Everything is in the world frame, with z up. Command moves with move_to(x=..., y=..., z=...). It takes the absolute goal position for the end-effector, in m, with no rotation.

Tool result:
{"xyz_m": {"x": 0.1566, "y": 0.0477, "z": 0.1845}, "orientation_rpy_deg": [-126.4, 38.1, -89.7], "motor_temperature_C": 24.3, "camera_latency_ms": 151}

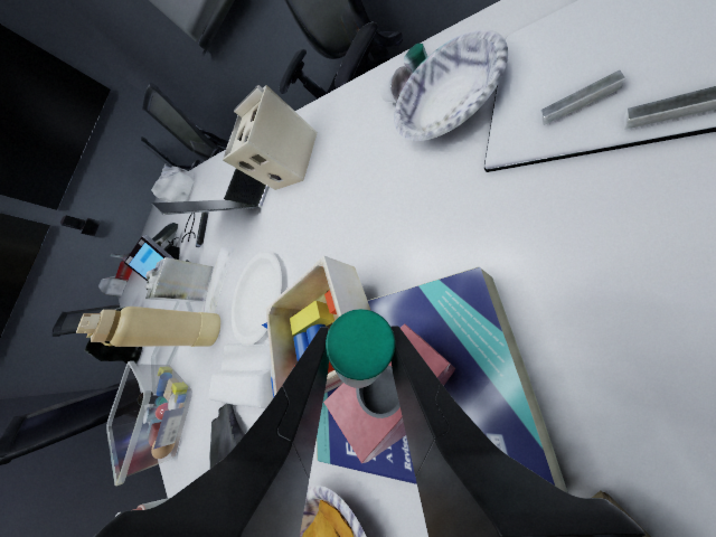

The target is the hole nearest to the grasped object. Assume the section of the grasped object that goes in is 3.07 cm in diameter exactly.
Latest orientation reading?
[-126.4, 38.1, -89.7]
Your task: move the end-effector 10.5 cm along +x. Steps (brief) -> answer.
Now at {"x": 0.1566, "y": 0.0477, "z": 0.1845}
Move by {"x": 0.1050, "y": 0.0000, "z": 0.0000}
x: 0.1566 + 0.1050 = 0.2616
y: 0.0477 + 0.0000 = 0.0477
z: 0.1845 + 0.0000 = 0.1845
So: move_to(x=0.2616, y=0.0477, z=0.1845)
